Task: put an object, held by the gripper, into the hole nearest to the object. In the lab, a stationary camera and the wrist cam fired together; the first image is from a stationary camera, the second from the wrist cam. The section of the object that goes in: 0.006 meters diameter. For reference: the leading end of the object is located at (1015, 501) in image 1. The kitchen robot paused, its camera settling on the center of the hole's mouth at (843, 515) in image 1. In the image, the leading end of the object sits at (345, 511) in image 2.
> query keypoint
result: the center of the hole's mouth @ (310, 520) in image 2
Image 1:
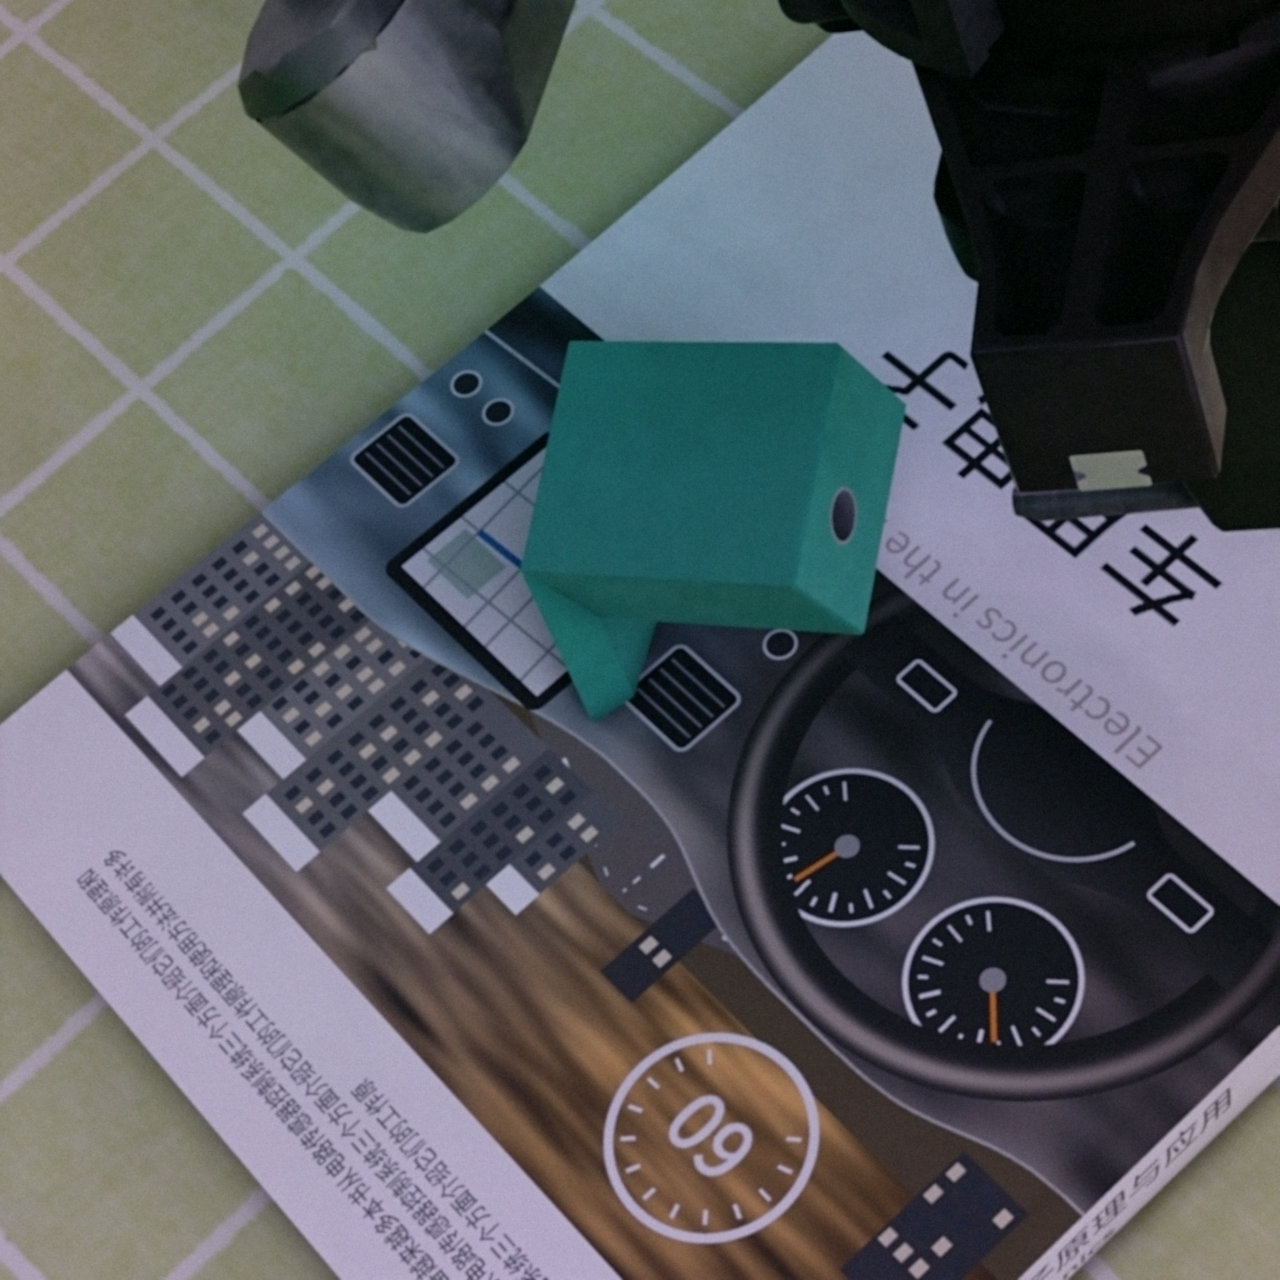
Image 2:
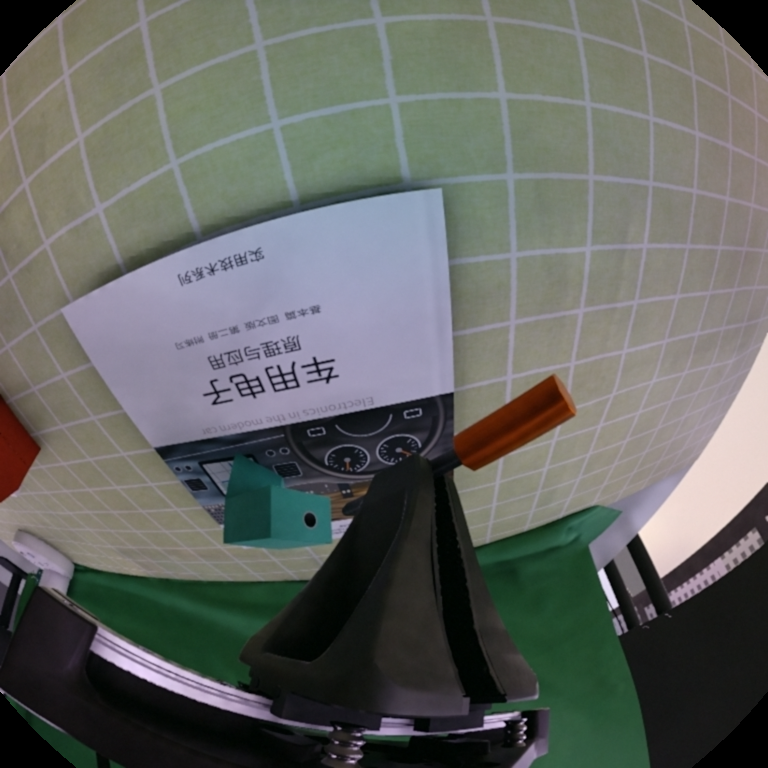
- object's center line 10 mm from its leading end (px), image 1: (1087, 495)
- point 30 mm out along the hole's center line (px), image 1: (1042, 524)
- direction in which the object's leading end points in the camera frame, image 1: [-0.92, 0.07, 0.40]
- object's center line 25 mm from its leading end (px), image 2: (387, 492)
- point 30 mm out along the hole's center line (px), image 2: (358, 509)
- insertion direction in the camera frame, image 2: [-0.78, 0.40, 0.49]
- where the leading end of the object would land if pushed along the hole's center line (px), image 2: (305, 520)
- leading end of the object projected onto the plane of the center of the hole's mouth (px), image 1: (845, 495)
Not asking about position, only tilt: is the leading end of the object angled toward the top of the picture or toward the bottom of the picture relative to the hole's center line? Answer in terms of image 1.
down
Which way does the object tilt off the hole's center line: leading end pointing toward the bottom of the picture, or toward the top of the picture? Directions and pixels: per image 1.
down
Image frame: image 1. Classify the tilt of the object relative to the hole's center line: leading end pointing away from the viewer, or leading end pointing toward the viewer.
toward
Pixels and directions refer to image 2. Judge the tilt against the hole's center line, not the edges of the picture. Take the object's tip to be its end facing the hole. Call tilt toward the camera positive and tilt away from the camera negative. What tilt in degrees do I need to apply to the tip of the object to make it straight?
+7°
